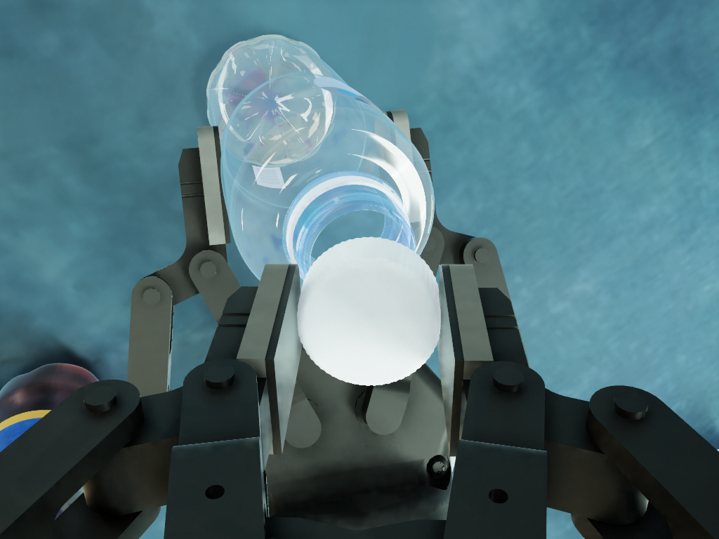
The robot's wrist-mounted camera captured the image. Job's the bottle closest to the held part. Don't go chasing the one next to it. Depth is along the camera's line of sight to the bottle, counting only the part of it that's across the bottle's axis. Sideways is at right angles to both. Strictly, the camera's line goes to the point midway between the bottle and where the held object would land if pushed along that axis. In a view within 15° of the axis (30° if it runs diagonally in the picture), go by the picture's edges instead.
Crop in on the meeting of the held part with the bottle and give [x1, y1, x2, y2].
[270, 160, 510, 400]
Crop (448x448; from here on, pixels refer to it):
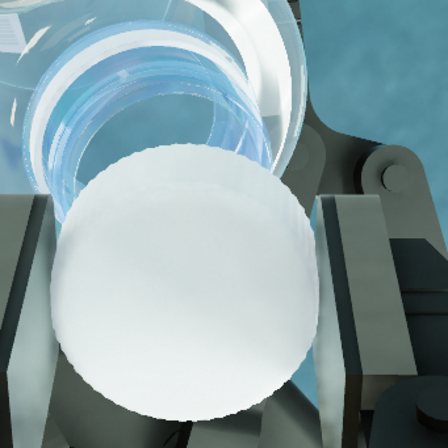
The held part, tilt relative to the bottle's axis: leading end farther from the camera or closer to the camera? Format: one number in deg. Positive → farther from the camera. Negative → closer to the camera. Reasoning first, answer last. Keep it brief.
Leading end at [187, 263]
10 mm back along its center line: [184, 302]
If it were straight, that would be at [207, 301]
The difference has a component of 8.9 px closer to the camera
At about 7.43 px/mm, that's 8.9 / 7.43 = 1.2 mm
Its tail end leans asin(1.2 / 10) = 7° that way, so its leading end points farther from the camera
=> 7
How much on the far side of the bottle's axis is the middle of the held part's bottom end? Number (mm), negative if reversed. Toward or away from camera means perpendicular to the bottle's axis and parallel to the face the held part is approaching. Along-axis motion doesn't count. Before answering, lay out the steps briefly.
Leading end at [187, 263], bottle at [169, 184]
Gap along the axis ≈ 11.5 mm
Pushed straight on, it lands at [166, 223]
Its miss has a component of 33.5 px farther from the camera
Scale that way ≈ 6.95 px/mm
Offset = 33.5 / 6.95 = 4.8 mm
=> 4.8
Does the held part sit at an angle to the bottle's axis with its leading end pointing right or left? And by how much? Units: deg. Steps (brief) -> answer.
Leading end at [187, 263]
10 mm back along its center line: [184, 302]
If it were straight, that would be at [207, 301]
The difference has a component of 20.2 px left
At about 8.69 px/mm, that's 20.2 / 8.69 = 2.3 mm
Its tail end leans asin(2.3 / 10) = 13° that way, so its leading end points right
=> Right, 13°
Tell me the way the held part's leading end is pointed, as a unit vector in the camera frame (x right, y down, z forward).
[0.04, -0.41, 0.91]
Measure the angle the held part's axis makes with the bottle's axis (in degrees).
15°
